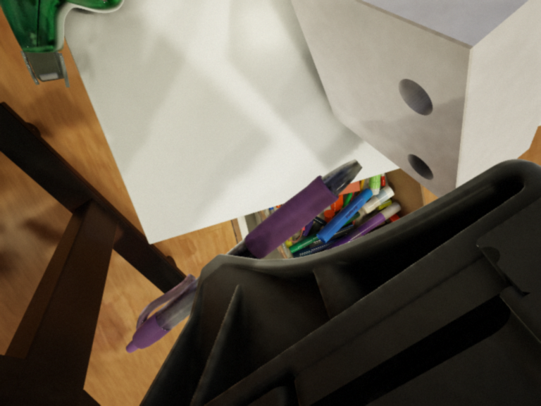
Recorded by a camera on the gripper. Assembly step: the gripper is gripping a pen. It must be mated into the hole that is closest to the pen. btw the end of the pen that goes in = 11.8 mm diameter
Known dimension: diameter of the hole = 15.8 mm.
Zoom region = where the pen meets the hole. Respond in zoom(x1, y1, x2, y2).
zoom(290, 40, 540, 290)
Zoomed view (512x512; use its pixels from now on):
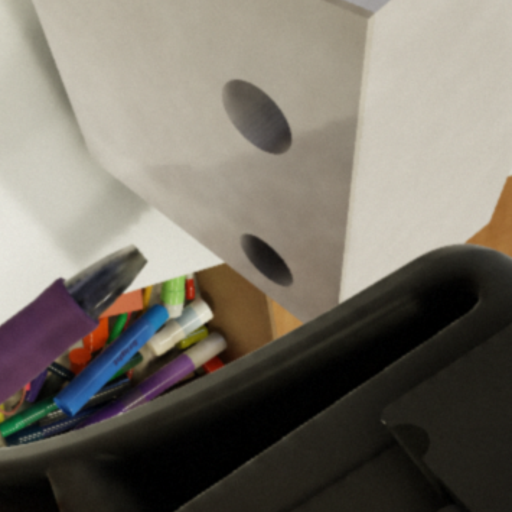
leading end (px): (140, 251)
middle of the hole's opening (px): (255, 117)
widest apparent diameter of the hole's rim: 91 px
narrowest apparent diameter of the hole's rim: 46 px
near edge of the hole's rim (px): (273, 101)
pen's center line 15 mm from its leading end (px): (75, 304)
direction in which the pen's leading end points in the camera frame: [0.72, -0.61, -0.32]
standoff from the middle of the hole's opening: 29.0 mm
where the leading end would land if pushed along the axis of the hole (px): (267, 145)
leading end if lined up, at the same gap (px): (125, 227)
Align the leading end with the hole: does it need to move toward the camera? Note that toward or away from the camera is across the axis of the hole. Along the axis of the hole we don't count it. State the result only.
yes
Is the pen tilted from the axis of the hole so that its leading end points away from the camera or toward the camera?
toward
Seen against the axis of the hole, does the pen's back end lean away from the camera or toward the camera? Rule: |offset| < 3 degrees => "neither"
away
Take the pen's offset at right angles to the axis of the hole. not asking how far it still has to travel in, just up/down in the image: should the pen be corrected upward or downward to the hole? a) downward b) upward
b
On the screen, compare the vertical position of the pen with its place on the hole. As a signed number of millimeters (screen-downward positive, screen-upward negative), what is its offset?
+5.0 mm
